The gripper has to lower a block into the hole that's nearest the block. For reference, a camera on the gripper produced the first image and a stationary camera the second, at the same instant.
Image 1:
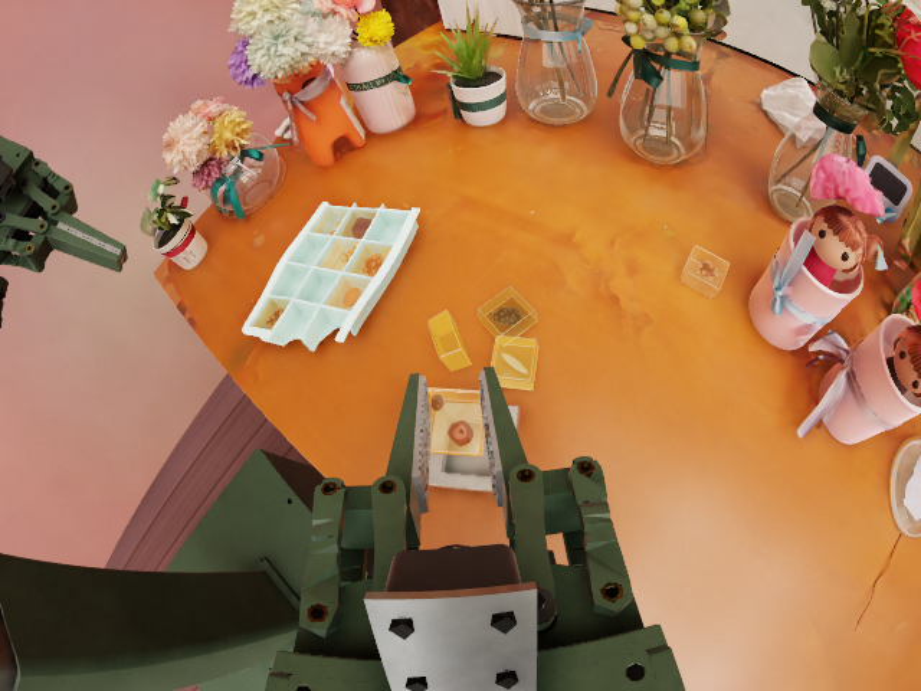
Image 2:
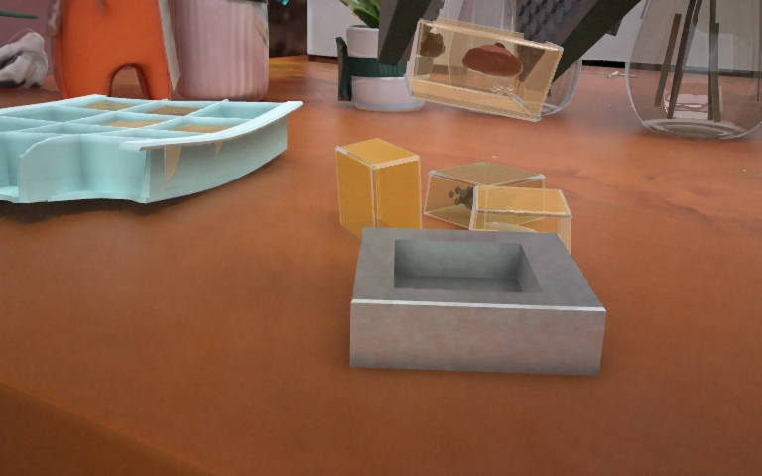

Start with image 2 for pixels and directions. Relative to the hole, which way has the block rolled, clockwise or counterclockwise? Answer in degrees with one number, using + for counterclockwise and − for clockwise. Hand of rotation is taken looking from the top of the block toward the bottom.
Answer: 2
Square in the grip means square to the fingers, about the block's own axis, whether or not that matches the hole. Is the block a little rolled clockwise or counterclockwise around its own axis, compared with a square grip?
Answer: Clockwise
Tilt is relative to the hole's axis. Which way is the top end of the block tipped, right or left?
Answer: It's tipped right.
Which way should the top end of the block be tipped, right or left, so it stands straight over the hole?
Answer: It should be tipped left.
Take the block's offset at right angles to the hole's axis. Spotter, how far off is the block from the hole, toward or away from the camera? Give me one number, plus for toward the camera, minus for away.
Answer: -3.5 mm
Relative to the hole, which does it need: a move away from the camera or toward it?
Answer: toward
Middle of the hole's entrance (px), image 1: (469, 447)
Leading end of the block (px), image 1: (456, 426)
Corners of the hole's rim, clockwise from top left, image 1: (447, 418), (498, 421), (493, 477), (440, 472)
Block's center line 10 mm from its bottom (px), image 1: (455, 422)
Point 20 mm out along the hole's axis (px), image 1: (463, 440)
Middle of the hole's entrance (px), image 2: (462, 263)
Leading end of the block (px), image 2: (466, 99)
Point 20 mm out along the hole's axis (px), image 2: (467, 179)
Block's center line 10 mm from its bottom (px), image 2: (476, 54)
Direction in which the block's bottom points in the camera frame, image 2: [-0.19, 0.93, 0.31]
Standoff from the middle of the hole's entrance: 37.5 mm
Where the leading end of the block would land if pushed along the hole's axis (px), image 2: (457, 258)
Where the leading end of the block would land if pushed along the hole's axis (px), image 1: (468, 441)
